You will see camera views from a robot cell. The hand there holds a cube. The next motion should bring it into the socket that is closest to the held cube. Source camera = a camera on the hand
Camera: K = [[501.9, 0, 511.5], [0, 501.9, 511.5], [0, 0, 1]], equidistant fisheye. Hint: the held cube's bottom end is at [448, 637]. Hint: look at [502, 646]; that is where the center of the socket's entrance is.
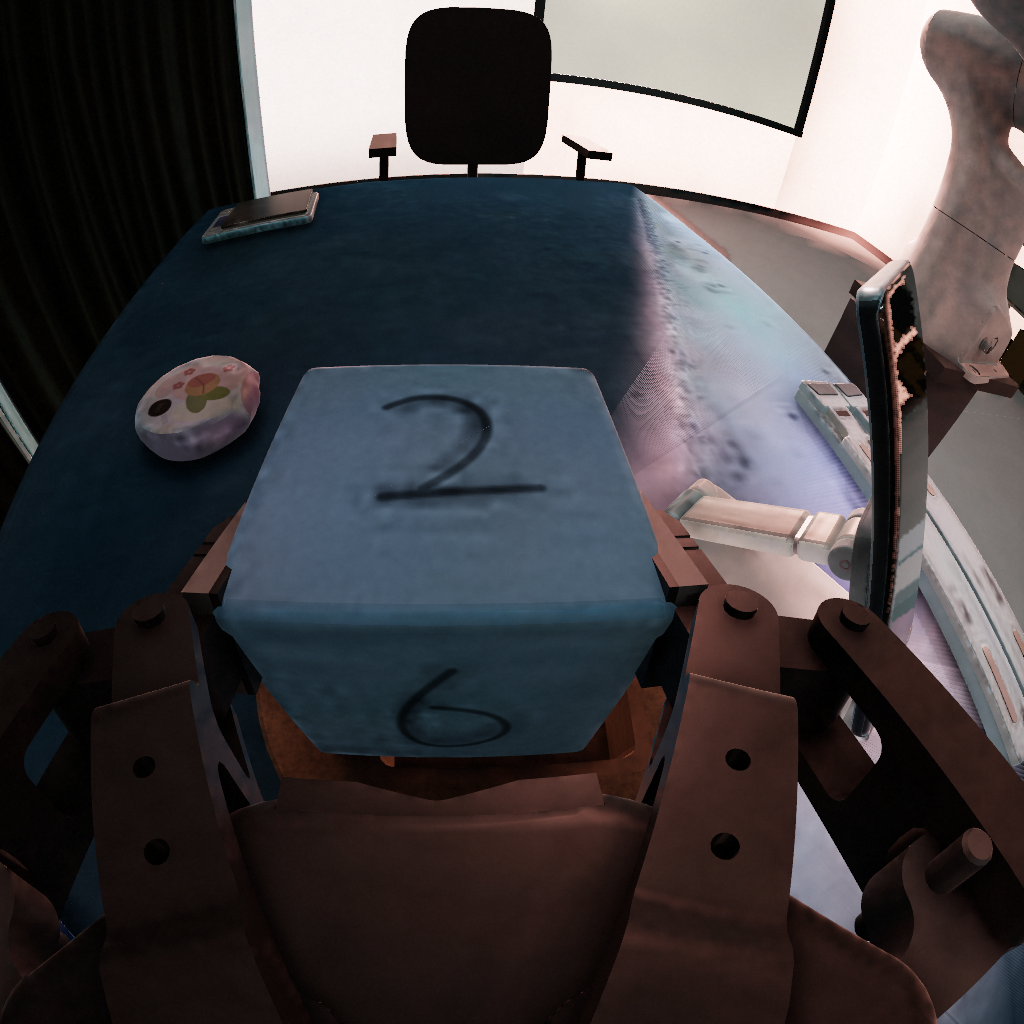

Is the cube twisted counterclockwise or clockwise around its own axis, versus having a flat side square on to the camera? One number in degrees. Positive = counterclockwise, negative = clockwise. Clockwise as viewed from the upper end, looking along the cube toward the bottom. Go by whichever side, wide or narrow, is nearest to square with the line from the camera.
-3
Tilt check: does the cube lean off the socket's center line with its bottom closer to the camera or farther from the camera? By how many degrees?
6° closer
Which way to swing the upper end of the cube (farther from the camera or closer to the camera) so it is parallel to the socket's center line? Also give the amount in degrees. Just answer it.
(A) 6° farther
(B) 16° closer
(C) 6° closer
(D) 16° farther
C
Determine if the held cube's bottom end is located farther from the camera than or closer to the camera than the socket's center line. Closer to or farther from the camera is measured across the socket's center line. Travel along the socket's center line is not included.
Closer
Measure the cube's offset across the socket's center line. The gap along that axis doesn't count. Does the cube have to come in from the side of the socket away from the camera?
No
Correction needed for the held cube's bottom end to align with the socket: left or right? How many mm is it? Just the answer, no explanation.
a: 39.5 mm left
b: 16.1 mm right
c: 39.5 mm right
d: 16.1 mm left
b
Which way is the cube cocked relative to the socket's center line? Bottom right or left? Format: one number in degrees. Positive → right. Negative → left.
0
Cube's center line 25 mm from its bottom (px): [445, 587]
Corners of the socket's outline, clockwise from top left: [391, 544], [600, 543], [637, 756], [378, 767]
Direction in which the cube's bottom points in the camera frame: [-0.07, 0.69, 0.72]
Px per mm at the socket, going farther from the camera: 3.0
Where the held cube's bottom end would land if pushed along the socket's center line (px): [449, 648]
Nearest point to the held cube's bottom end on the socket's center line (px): [504, 635]
